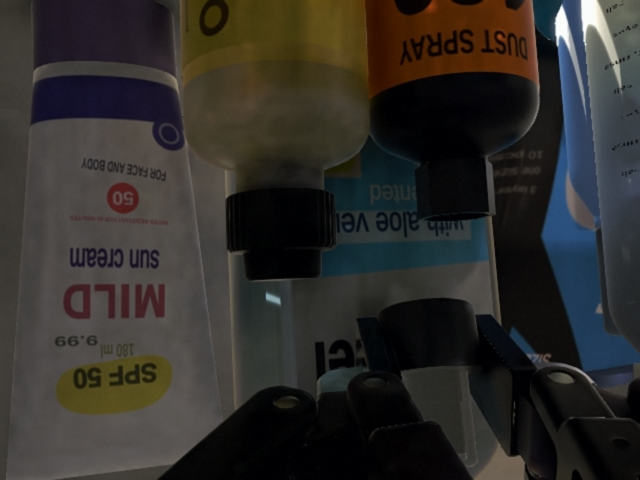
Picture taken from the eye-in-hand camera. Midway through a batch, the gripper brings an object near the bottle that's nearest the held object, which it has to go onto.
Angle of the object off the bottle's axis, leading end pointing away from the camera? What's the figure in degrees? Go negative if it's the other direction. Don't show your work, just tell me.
16
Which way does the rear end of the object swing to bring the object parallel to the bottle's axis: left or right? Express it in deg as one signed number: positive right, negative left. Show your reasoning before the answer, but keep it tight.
Leading end at [424, 310]
20 mm back along its center line: [433, 384]
If it were straight, that would be at [429, 384]
The difference has a component of 5.2 px right
At about 3.84 px/mm, that's 5.2 / 3.84 = 1.4 mm
Its rear end leans asin(1.4 / 20) = 4° that way, so its leading end points left
=> -4
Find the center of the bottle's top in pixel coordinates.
[456, 217]
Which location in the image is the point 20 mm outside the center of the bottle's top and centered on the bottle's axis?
[461, 290]
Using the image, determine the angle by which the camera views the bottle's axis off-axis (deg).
83°
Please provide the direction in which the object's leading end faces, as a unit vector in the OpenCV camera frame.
[-0.06, -0.93, 0.36]
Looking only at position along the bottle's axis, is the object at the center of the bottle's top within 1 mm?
No
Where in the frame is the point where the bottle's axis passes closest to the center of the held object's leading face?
[462, 308]
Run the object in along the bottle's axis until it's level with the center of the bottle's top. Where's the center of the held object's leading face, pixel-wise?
[418, 219]
